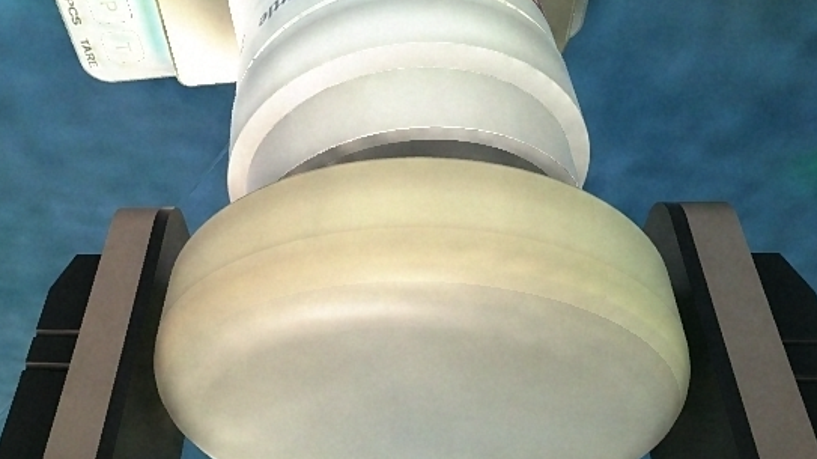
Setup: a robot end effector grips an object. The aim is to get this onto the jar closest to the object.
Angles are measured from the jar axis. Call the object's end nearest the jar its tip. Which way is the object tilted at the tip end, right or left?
Right

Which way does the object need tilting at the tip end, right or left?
Left

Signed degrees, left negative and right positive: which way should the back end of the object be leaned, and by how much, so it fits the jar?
+5°

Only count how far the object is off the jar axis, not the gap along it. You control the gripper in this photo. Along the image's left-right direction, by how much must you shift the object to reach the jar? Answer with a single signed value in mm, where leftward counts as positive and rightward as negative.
-1.4 mm

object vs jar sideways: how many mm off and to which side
1.4 mm, left

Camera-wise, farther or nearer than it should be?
Nearer

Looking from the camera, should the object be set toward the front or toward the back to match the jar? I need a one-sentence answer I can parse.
It should be set toward the back.
